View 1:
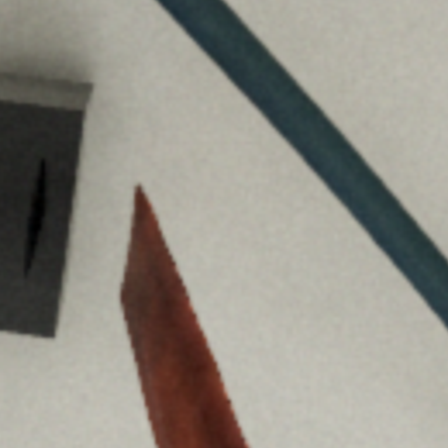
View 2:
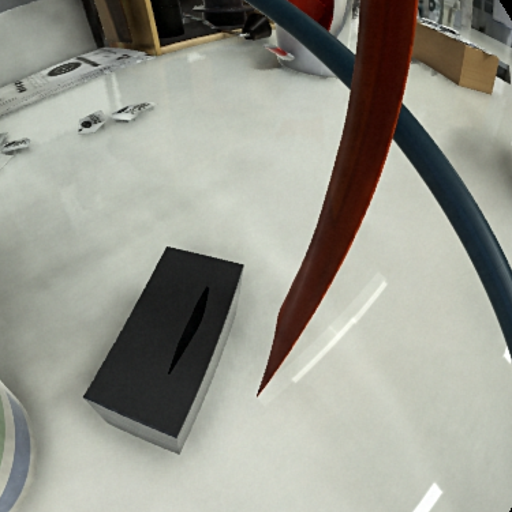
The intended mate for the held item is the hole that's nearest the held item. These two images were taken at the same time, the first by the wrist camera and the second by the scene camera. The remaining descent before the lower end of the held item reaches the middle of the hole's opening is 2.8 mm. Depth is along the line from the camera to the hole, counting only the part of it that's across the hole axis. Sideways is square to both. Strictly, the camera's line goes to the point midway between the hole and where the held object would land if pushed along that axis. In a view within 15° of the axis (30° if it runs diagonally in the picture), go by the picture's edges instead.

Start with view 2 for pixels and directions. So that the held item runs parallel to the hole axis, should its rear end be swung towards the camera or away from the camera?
Towards
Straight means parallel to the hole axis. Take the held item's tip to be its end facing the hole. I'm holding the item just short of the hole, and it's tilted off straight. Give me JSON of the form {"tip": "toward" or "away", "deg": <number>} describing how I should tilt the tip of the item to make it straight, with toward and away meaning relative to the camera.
{"tip": "away", "deg": 6.6}
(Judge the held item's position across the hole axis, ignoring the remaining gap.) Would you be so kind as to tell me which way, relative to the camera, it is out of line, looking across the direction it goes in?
Toward the camera
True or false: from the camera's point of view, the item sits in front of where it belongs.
True
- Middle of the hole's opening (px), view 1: [35, 219]
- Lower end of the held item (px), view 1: [129, 240]
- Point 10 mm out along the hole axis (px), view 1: [31, 232]
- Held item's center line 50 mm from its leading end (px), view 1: [145, 288]
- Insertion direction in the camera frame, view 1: [0.15, -0.38, 0.91]
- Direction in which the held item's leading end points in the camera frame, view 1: [0.06, -0.27, 0.96]
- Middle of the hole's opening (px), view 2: [191, 328]
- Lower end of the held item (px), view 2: [271, 349]
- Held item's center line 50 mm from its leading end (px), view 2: [359, 144]
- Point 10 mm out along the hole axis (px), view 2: [191, 306]
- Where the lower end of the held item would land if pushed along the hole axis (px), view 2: [268, 354]
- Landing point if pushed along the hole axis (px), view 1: [130, 236]
